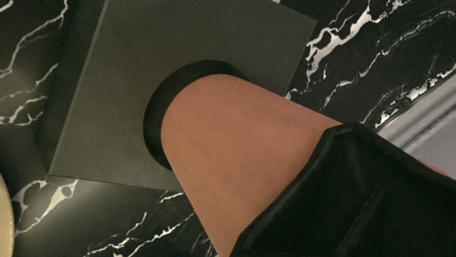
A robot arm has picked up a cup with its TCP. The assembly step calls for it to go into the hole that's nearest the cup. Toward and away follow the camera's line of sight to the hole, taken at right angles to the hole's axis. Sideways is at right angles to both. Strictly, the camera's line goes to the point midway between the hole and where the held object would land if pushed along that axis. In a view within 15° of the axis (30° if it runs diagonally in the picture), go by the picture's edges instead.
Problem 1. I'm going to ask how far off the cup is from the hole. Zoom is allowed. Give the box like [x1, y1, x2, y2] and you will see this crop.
[140, 20, 350, 230]
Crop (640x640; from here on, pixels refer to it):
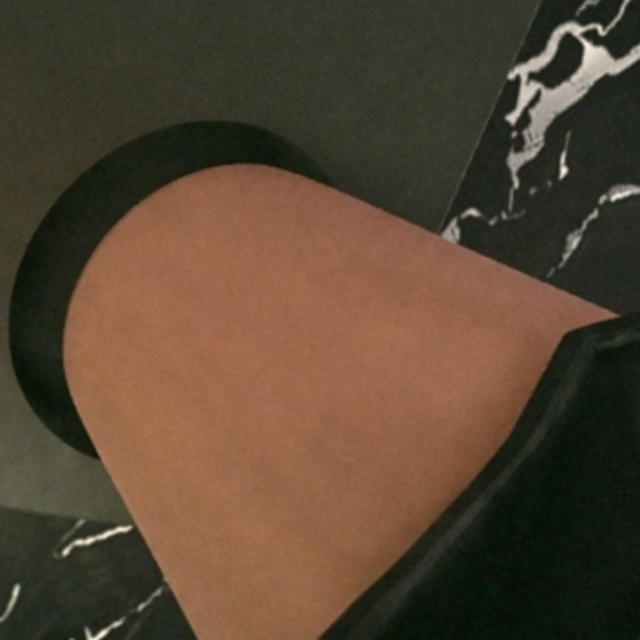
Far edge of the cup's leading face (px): (309, 405)
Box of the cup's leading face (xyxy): [61, 162, 361, 465]
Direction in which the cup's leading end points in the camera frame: [-0.46, -0.42, 0.78]
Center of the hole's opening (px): (189, 301)
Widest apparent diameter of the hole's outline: 377 px
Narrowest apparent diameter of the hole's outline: 308 px
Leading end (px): (217, 320)
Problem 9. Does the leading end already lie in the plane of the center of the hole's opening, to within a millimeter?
Yes
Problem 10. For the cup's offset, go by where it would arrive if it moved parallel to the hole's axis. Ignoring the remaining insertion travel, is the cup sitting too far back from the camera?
Yes.
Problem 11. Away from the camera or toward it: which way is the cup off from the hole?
away
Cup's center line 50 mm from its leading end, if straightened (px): (359, 450)
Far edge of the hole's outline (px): (294, 398)
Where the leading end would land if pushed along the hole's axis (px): (216, 318)
